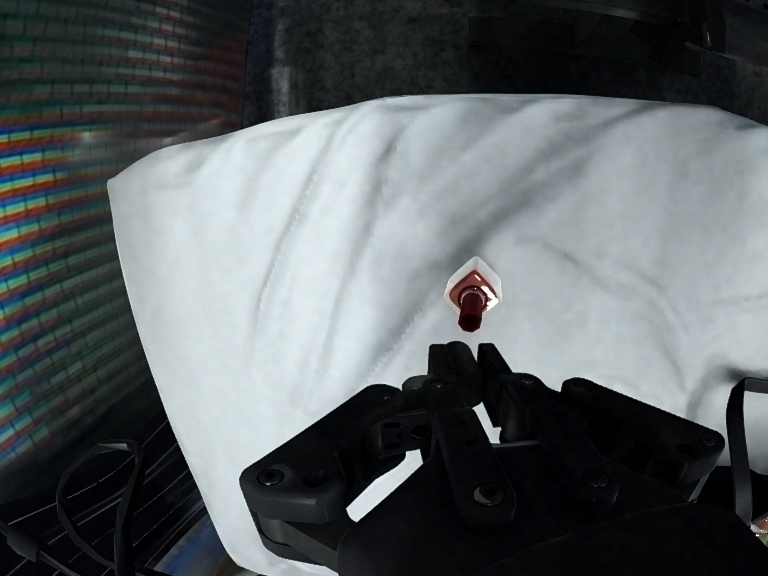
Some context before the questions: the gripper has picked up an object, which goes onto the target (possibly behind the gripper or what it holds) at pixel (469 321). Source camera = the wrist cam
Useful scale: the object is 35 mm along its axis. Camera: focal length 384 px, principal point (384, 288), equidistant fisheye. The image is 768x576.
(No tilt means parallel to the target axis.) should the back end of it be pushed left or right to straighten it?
left
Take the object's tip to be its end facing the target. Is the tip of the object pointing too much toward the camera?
No
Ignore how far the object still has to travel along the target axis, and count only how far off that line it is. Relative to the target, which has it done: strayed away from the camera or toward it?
away
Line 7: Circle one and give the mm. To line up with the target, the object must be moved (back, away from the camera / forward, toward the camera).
Forward, toward the camera, 9.3 mm
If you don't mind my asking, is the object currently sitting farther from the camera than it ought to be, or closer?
farther
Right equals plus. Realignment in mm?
4.5 mm
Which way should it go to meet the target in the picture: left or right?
Right
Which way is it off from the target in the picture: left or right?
Left
